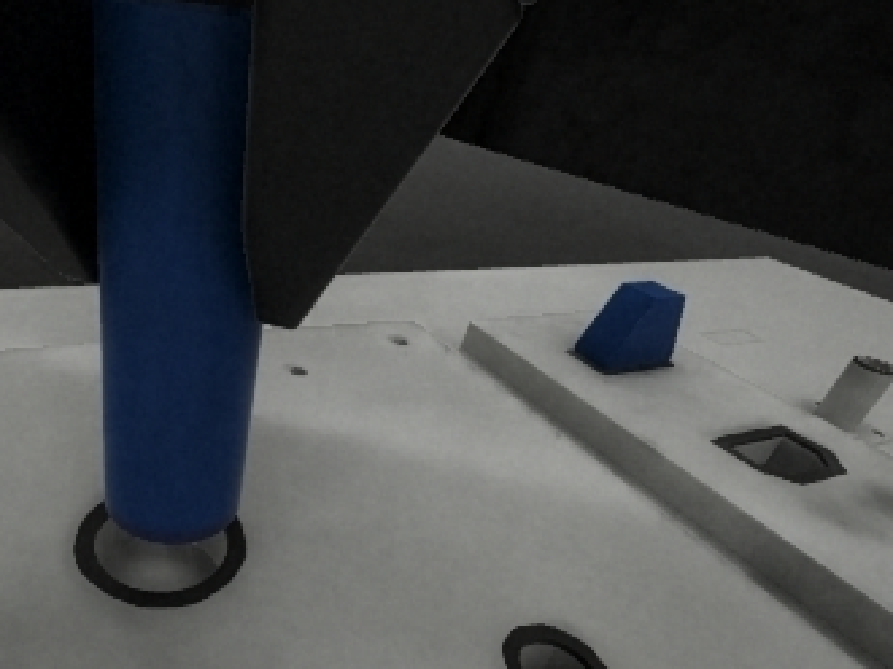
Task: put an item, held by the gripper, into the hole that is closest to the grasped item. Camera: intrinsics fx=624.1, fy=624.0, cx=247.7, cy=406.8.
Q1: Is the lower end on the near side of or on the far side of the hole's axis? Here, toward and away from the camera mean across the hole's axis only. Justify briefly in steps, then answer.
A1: Lower end at (173, 498), hole at (162, 539)
Gap along the axis ≈ 9.0 mm
Pushed straight in, it lands at (169, 552)
Its miss has a component of 12.4 px to the near side
Scale that way ≈ 5.74 px/mm
Offset = 12.4 / 5.74 = 2.2 mm
Final answer: near side
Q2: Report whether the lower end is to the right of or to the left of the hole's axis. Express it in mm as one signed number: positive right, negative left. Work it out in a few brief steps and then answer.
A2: Lower end at (173, 498), hole at (162, 539)
Gap along the axis ≈ 9.0 mm
Pushed straight in, it lands at (169, 552)
Its miss has a component of 8.2 px right
Scale that way ≈ 7.85 px/mm
Offset = 8.2 / 7.85 = 1.0 mm
Final answer: 1.0
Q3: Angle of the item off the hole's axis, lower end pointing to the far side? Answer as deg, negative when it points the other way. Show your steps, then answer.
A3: If it were straight, the item would be seen about 48° from end-on
It's seen about 49° from end-on
Its upper end leans 49 - 48 = 1° to the far side, so its lower end points to the near side
Final answer: -1
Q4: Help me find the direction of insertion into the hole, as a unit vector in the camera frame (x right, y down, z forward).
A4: [-0.12, 0.83, 0.54]
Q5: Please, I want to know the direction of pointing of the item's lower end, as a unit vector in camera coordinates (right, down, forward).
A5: [-0.11, 0.84, 0.53]
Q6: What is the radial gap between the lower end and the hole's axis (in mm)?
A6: 2.4 mm
